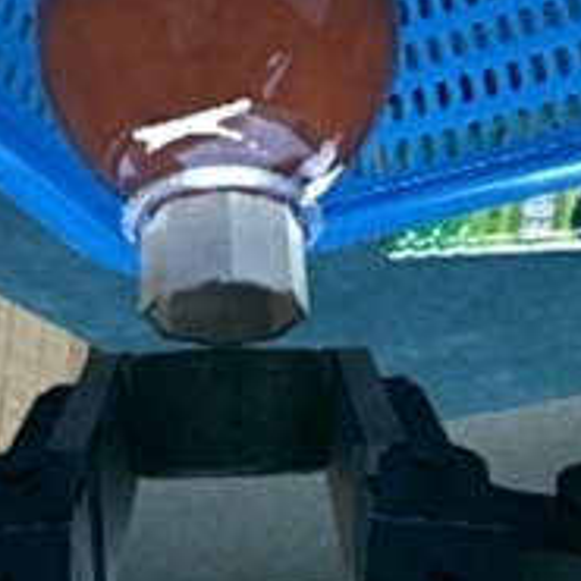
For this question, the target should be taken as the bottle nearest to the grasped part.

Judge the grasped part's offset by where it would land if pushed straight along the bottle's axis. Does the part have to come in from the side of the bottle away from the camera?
Yes
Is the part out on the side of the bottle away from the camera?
Yes
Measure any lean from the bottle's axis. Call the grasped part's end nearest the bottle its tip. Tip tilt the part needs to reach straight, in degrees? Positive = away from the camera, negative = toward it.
+17°
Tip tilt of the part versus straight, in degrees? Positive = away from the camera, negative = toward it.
-17°
